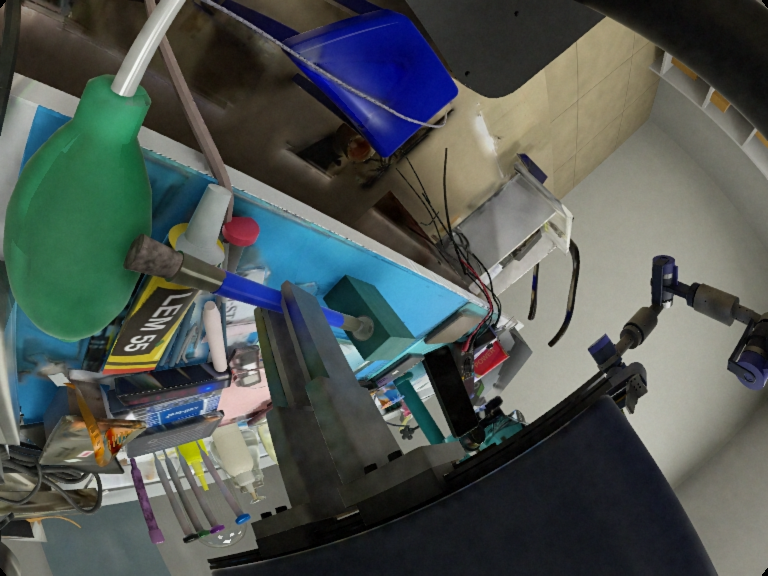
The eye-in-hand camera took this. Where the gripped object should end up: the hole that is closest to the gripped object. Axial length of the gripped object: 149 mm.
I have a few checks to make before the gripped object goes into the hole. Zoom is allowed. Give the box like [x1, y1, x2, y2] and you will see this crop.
[300, 270, 400, 370]
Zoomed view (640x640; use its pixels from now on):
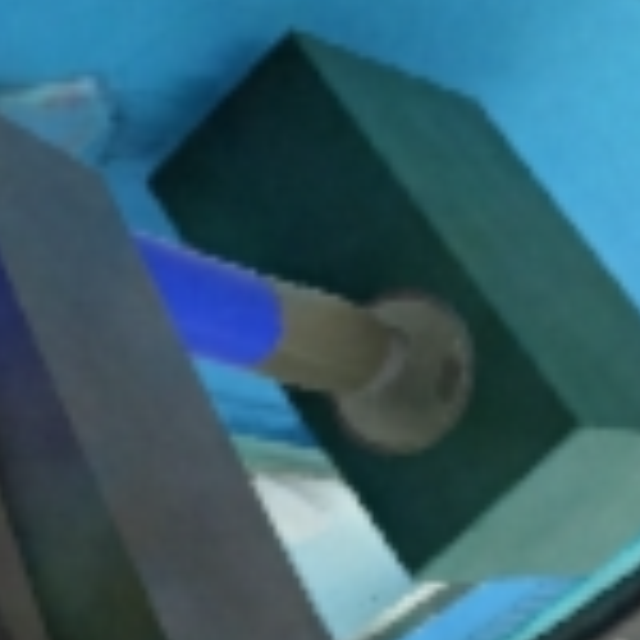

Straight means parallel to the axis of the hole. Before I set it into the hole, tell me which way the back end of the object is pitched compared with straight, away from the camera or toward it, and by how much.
Toward the camera by 5°

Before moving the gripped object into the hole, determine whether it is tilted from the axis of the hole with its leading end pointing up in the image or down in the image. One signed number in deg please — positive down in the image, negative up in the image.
+4

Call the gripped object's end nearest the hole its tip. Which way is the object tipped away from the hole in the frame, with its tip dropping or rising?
dropping
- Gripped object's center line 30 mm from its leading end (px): (224, 314)
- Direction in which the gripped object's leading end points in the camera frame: [0.36, 0.23, 0.90]
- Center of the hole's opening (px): (398, 372)

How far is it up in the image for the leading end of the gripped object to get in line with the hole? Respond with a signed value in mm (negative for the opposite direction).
-0.9
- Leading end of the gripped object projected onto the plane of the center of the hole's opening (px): (382, 360)
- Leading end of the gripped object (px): (373, 358)
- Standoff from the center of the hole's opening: 1.8 mm

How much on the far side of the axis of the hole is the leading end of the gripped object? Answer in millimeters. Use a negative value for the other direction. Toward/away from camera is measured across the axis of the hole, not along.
+2.0

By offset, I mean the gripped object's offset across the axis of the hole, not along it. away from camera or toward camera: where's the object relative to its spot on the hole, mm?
away from camera, 2.0 mm
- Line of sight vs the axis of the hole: 31°
